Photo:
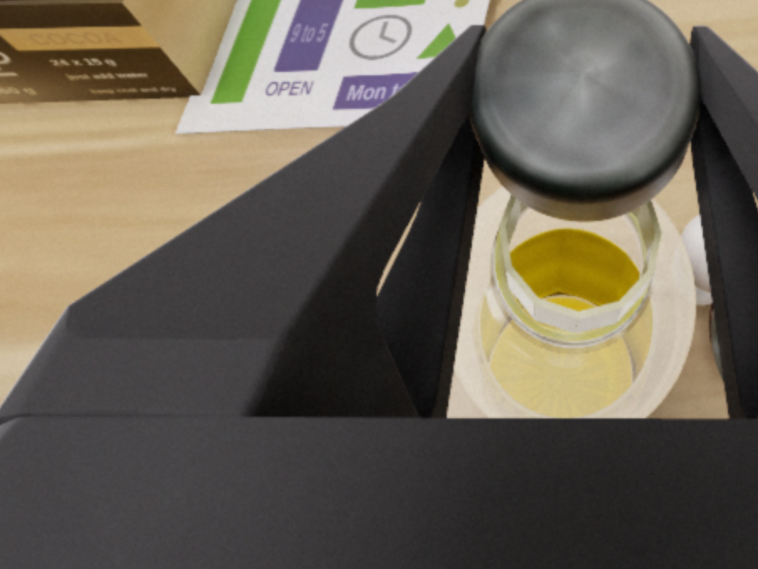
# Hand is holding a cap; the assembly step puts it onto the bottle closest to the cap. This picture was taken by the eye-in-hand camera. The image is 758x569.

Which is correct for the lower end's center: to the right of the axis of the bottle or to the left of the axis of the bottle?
left
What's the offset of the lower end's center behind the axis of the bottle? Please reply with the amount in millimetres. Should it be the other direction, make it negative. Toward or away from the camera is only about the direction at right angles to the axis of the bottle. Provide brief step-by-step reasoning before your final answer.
Lower end at (584, 112), bottle at (580, 229)
Gap along the axis ≈ 29.3 mm
Pushed straight on, it lands at (578, 174)
Its miss has a component of 53.8 px away from the viewer
Scale that way ≈ 4.29 px/mm
Offset = 53.8 / 4.29 = 12.5 mm
Final answer: +12.5
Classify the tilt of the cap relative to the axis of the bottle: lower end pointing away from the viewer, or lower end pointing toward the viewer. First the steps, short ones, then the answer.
Lower end at (584, 112)
10 mm back along its center line: (584, 92)
If it were straight, that would be at (587, 86)
The difference has a component of 6.3 px toward the viewer
At about 4.69 px/mm, that's 6.3 / 4.69 = 1.3 mm
Its back end leans asin(1.3 / 10) = 7° that way, so its lower end points away from the viewer
Final answer: away
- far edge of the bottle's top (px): (589, 154)
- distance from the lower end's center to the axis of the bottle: 12.7 mm
